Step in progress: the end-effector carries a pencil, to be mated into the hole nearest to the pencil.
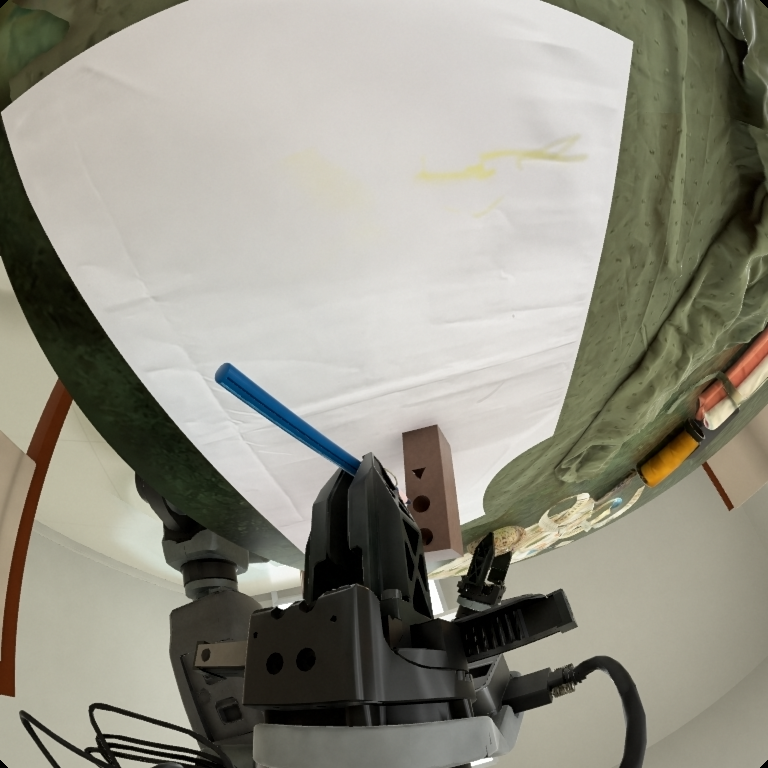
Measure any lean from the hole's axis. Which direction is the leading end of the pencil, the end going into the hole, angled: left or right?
right

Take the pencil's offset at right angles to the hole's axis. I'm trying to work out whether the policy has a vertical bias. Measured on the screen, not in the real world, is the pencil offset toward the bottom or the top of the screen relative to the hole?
Bottom

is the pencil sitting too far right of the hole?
no
